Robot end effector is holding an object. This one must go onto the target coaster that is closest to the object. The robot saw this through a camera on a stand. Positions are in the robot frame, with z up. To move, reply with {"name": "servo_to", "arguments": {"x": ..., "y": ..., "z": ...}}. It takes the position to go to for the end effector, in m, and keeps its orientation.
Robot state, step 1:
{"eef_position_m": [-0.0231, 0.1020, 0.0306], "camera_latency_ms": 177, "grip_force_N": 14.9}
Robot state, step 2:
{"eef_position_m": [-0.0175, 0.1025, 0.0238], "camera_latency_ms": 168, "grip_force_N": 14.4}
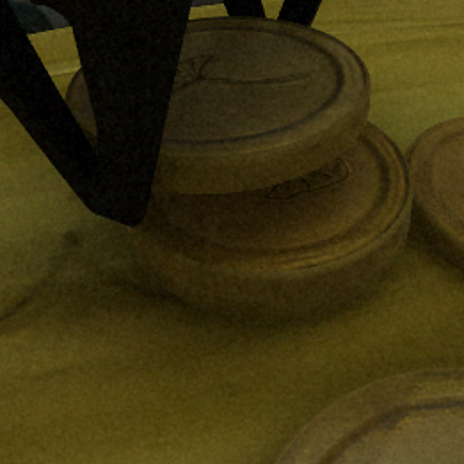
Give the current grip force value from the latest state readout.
14.4 N
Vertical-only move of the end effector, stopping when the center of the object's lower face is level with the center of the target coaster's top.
{"name": "servo_to", "arguments": {"x": -0.0175, "y": 0.1025, "z": 0.0091}}
